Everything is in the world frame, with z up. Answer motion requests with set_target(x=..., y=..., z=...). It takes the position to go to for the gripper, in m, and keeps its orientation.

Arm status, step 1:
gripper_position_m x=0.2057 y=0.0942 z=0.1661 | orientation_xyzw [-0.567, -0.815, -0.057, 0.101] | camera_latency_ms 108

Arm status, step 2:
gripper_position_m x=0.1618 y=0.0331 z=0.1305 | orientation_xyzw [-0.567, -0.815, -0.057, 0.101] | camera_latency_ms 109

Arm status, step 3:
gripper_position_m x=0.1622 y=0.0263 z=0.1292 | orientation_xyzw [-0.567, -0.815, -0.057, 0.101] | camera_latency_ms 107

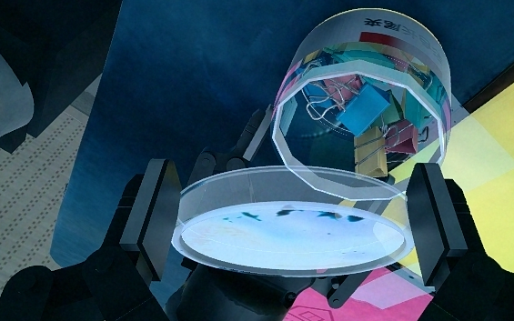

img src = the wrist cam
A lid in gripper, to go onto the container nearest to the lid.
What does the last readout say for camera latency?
107 ms
